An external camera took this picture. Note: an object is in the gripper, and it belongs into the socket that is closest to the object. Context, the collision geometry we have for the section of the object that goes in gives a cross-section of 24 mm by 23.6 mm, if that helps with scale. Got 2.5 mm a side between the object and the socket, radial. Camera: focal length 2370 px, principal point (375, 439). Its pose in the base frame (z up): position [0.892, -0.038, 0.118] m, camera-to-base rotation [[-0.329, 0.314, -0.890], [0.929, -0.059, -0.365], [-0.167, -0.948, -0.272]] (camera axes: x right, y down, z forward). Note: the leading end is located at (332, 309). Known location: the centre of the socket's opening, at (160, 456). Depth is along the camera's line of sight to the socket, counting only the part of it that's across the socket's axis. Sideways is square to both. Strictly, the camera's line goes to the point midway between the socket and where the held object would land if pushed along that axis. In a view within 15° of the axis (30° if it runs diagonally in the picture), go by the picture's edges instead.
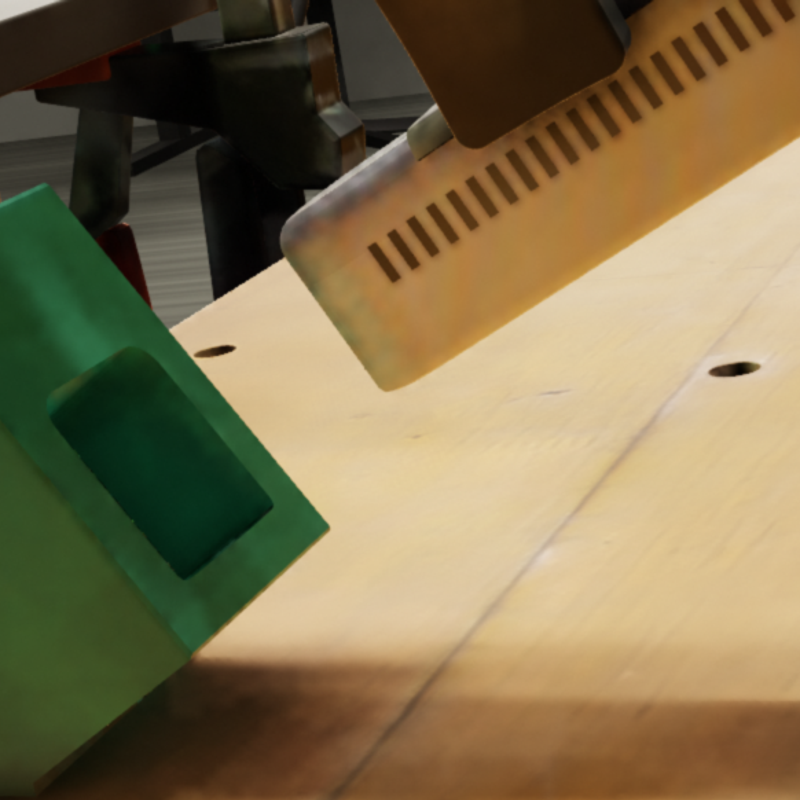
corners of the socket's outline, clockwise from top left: (34, 402), (138, 338), (277, 505), (184, 584)
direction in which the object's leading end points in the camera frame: [-0.77, 0.49, 0.41]
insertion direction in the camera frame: [-0.68, 0.55, 0.48]
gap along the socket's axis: 32.4 mm
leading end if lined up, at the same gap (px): (330, 311)
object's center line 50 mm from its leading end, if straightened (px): (633, 52)
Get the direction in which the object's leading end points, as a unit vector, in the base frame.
[0.04, -0.90, -0.44]
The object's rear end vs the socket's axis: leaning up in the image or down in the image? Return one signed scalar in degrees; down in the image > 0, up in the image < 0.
6
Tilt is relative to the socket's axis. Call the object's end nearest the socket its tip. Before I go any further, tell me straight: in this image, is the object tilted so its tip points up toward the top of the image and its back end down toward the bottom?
Yes
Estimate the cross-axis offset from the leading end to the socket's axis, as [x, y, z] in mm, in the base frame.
[0.6, 0.0, 0.0]
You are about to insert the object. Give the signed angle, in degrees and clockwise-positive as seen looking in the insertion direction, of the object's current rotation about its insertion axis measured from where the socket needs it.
-5°
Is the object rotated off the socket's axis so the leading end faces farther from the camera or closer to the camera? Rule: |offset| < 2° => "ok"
closer
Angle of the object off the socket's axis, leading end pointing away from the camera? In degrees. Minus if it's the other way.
-4
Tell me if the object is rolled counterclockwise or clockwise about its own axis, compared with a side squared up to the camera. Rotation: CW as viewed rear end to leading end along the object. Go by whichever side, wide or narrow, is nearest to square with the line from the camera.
counterclockwise
